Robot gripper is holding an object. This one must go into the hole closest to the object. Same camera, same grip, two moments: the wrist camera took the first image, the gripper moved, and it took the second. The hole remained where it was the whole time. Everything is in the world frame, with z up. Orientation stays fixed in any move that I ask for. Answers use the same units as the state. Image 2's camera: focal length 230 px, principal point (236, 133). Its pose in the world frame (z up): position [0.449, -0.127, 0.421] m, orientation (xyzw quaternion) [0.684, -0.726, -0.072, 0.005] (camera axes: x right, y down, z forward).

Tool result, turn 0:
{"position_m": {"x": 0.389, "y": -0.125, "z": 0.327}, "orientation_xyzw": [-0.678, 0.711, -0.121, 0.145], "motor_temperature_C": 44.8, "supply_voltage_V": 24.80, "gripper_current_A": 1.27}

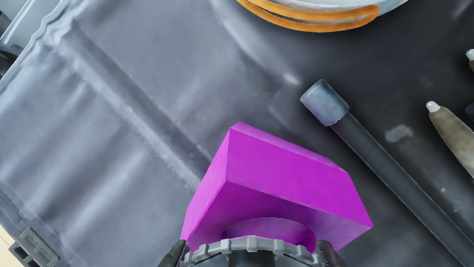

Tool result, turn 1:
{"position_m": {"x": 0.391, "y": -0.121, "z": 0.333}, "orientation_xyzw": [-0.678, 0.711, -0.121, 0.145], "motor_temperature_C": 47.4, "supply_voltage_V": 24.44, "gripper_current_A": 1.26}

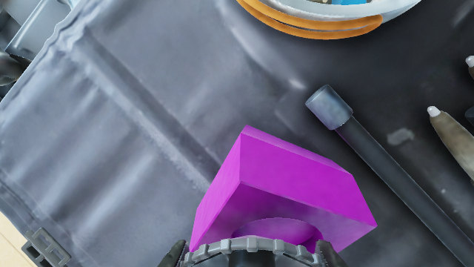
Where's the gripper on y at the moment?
-0.121
